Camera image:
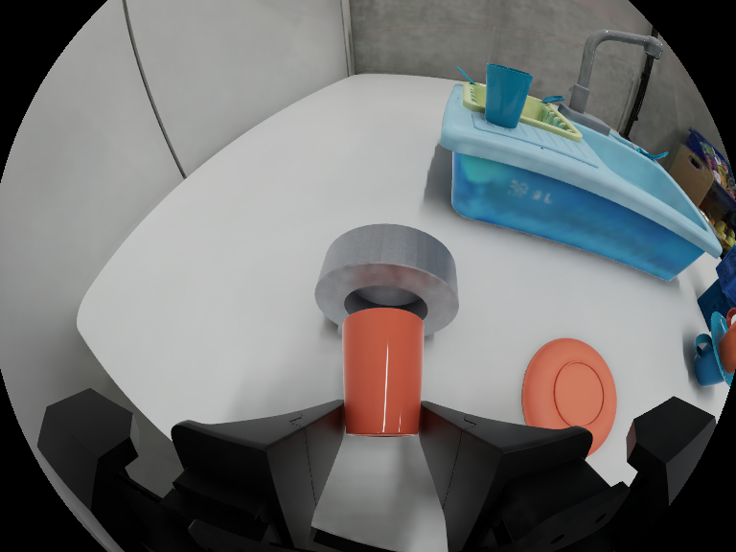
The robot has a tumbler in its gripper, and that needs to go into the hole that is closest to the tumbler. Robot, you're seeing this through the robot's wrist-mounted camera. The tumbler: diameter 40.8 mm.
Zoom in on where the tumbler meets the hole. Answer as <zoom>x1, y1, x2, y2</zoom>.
<zoom>240, 240, 520, 520</zoom>
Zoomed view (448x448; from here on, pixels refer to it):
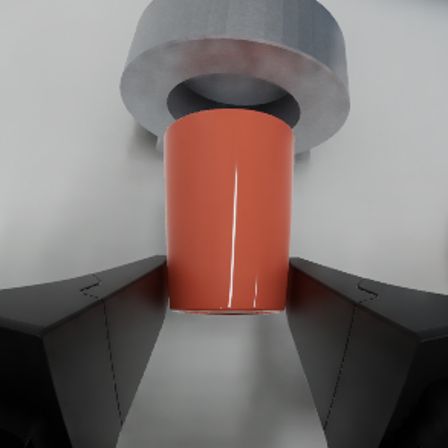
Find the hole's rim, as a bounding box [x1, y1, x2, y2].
[167, 73, 300, 142]
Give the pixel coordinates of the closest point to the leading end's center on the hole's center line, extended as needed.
x=229, y=145
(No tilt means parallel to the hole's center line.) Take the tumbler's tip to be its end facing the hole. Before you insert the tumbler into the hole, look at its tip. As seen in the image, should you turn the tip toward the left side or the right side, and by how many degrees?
The right side, 5.7 degrees
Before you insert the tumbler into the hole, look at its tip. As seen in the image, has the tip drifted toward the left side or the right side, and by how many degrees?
The left side, 5.7 degrees
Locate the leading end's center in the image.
x=229, y=140
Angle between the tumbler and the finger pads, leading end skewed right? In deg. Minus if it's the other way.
-0.5
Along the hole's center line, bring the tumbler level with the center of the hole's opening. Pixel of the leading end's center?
x=233, y=106
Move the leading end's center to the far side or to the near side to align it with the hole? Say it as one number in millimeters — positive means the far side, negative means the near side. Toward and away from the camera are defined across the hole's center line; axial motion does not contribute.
3.8
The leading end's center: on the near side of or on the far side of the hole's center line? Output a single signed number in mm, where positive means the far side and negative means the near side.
-3.8
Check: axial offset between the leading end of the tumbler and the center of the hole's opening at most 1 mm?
no
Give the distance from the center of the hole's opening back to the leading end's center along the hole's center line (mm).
12.6 mm
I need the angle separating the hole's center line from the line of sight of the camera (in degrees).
59.9°
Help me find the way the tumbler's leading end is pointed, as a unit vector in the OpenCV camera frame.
[0.03, -0.79, 0.61]
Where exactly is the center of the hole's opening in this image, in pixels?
x=233, y=112
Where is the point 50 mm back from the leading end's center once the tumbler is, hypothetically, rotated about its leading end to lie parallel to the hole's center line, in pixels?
x=208, y=300
